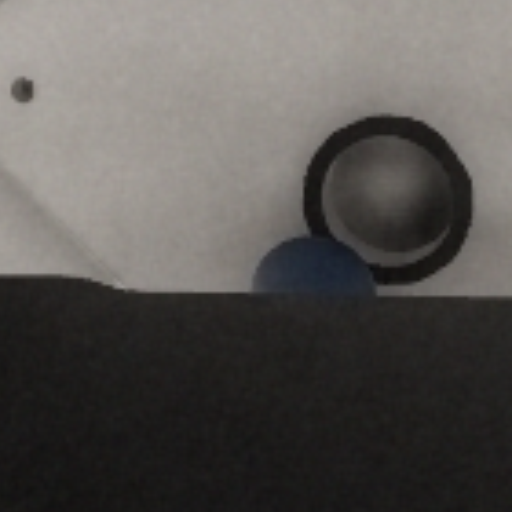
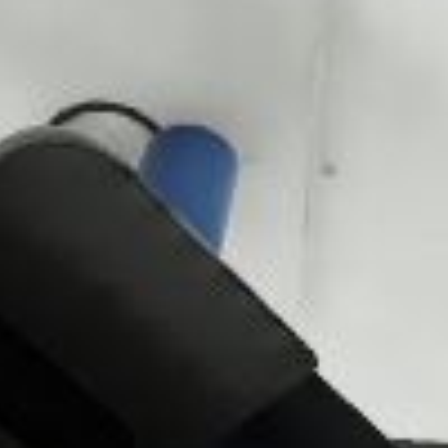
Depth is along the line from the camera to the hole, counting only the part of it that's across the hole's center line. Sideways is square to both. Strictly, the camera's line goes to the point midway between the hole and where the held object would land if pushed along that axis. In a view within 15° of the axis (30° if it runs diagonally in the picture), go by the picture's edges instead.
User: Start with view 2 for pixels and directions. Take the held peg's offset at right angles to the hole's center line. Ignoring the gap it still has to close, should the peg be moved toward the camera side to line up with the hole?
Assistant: No

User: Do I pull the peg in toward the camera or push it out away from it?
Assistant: Push it out away from the camera, 4.1 mm.

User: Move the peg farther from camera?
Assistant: Yes

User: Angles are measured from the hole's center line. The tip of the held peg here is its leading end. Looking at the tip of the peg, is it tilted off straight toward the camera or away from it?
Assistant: Away

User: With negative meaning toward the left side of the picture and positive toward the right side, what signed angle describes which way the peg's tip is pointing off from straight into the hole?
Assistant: +4°

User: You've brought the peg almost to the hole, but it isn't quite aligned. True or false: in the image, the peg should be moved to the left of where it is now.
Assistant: True
